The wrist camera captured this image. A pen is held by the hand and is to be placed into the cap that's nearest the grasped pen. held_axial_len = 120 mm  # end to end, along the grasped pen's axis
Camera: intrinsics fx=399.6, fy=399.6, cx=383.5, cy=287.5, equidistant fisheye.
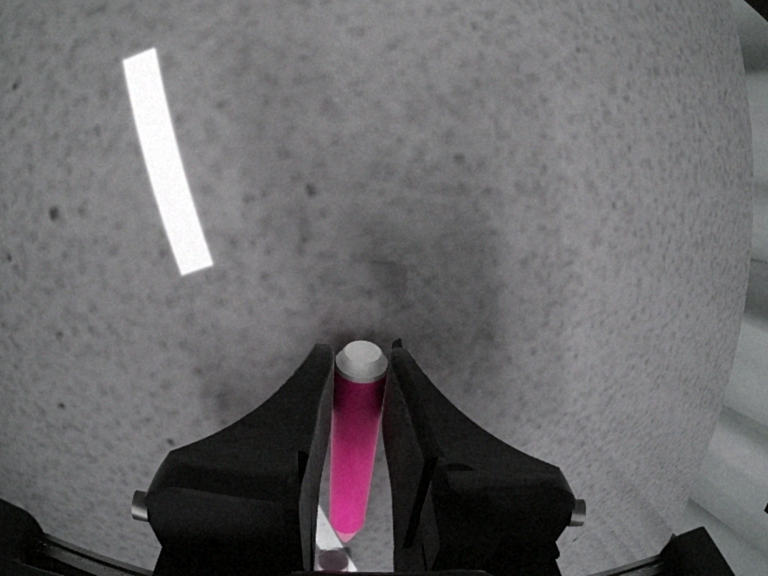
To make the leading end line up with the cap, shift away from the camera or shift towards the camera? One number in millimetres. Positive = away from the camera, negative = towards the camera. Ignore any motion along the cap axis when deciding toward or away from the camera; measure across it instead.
-2.3
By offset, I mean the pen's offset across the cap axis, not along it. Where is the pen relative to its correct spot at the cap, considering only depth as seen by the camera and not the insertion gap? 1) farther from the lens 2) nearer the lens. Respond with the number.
1
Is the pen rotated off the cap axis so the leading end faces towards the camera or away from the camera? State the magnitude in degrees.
Away, 12°
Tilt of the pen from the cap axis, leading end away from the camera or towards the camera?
Away
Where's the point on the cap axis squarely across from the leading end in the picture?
[333, 542]
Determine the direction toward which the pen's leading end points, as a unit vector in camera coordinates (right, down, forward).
[-0.11, 0.88, 0.47]
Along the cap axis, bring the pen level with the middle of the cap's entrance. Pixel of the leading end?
[344, 558]
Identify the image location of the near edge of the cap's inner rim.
[332, 572]
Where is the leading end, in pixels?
[345, 539]
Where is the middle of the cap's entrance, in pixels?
[332, 561]
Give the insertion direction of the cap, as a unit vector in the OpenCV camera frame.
[-0.09, 0.96, 0.28]
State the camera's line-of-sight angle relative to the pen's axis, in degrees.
26°
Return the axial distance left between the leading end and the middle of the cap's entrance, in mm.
16.9 mm
